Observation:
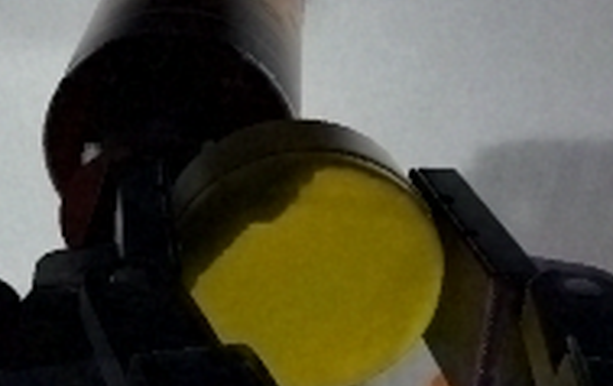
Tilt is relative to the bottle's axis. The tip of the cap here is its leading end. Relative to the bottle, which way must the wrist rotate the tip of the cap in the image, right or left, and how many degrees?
Right, 10.4 degrees
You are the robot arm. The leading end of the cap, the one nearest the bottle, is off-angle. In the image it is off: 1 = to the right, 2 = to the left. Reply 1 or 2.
2
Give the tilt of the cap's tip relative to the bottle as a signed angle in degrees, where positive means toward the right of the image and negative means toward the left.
-10.4°
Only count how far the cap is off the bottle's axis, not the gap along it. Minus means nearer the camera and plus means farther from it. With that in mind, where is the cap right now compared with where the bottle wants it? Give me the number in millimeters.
-11 mm
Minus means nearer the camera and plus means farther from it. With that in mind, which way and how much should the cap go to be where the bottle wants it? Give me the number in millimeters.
+11 mm
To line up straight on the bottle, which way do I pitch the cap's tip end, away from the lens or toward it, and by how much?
Toward the lens, 4.4°
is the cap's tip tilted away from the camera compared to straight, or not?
yes
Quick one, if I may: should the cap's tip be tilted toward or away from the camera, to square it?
Toward
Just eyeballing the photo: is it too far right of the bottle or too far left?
It's too far right.
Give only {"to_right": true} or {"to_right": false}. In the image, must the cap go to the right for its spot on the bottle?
{"to_right": false}
